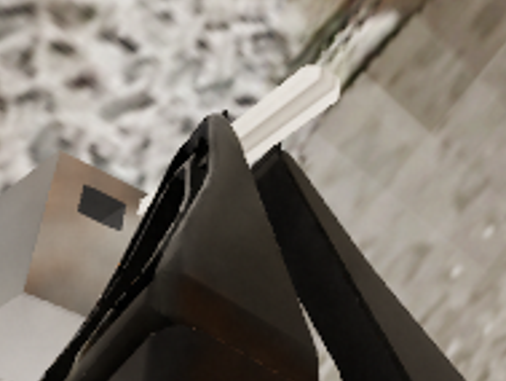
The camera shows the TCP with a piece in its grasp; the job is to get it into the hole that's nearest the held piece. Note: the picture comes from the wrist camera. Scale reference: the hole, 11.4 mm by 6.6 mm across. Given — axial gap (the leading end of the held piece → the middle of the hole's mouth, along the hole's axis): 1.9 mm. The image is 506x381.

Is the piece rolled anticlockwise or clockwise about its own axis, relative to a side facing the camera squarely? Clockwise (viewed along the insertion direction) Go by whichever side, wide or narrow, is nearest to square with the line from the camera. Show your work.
Across its leading end, its midline runs from (137, 207) to (158, 218)
Square to the camera, that would run from (141, 202) to (154, 224)
So it's rolled about 32° anticlockwise
Answer: anticlockwise
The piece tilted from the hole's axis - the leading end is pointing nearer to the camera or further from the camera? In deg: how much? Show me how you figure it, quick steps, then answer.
If it were straight, the piece would be seen about 41° from end-on
It's seen about 34° from end-on
Its tail end leans 41 - 34 = 7° nearer to the camera, so its leading end points further from the camera
Answer: 7° further
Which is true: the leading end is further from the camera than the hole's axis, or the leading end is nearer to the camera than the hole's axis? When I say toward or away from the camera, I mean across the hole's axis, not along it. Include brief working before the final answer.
Leading end at (148, 213), hole at (102, 208)
Gap along the axis ≈ 1.9 mm
Pushed straight in, it lands at (142, 216)
Its miss has a component of 32.2 px further from the camera
Scale that way ≈ 3.66 px/mm
Offset = 32.2 / 3.66 = 8.8 mm
Answer: further
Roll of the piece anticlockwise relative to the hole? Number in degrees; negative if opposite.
-8
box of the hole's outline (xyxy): [77, 183, 126, 232]
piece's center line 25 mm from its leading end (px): (205, 169)
